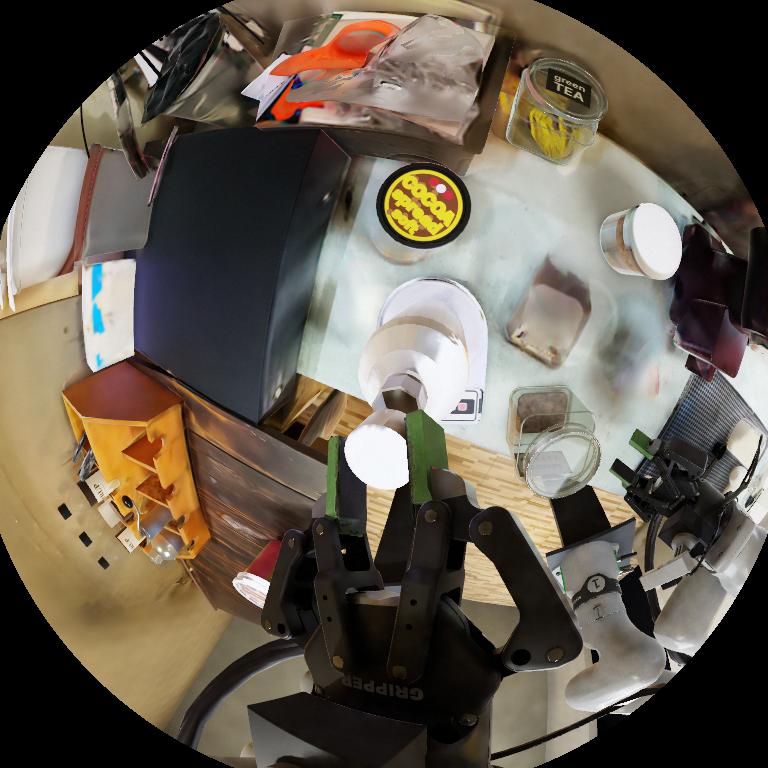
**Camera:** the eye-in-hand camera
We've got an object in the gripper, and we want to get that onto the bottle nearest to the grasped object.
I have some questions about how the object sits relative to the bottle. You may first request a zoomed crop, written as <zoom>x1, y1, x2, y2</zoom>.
<zoom>330, 360, 470, 500</zoom>
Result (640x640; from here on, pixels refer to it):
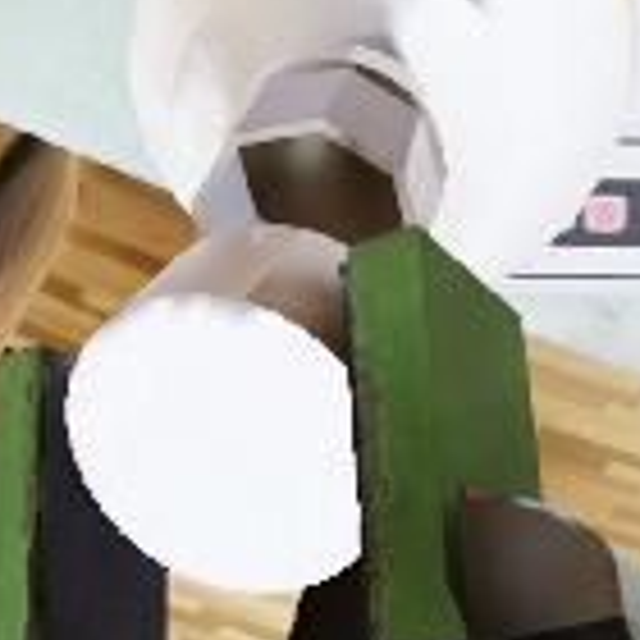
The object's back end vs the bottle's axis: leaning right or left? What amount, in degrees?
Left, 9°
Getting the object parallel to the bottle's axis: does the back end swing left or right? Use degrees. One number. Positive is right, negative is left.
9
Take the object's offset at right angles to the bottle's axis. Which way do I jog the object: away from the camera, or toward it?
toward
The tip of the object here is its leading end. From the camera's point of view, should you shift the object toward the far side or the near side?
The near side
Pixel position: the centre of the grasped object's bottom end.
(285, 367)
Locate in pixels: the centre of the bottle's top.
(305, 229)
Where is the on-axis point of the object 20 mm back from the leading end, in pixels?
(214, 460)
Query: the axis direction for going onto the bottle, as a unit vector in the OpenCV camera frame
[0.22, -0.36, 0.90]
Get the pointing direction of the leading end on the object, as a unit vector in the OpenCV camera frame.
[0.36, -0.27, 0.89]
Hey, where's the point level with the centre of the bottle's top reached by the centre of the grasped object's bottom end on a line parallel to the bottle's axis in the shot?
(310, 298)
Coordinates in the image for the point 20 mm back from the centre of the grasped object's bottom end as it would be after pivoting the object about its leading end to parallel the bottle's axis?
(242, 480)
